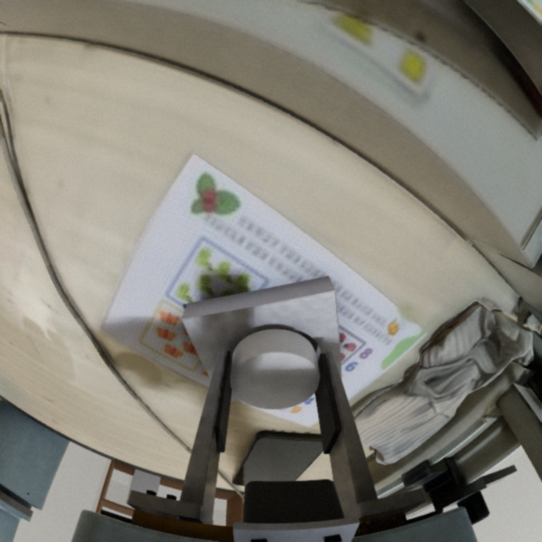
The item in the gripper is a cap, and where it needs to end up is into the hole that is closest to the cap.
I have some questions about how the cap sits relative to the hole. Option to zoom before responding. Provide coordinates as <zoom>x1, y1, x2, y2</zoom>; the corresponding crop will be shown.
<zoom>190, 270, 350, 430</zoom>
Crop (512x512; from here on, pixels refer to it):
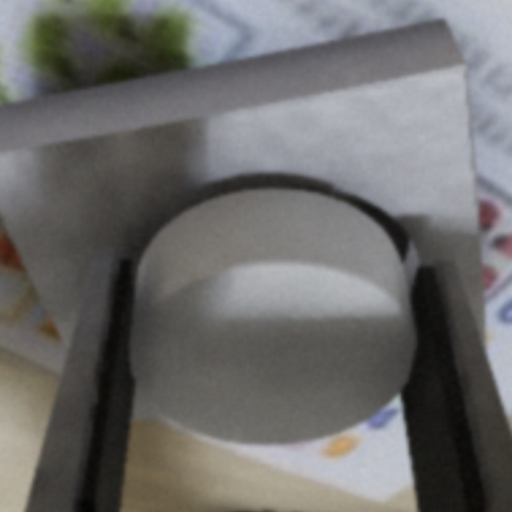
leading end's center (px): [270, 291]
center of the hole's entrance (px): [287, 288]
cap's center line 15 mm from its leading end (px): [273, 348]
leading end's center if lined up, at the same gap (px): [289, 307]
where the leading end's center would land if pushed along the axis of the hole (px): [269, 272]
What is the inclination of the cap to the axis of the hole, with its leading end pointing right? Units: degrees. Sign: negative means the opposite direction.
1
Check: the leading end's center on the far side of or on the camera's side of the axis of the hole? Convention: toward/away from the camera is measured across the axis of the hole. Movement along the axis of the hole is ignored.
camera's side
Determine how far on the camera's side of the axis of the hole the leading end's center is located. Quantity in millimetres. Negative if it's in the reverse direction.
5
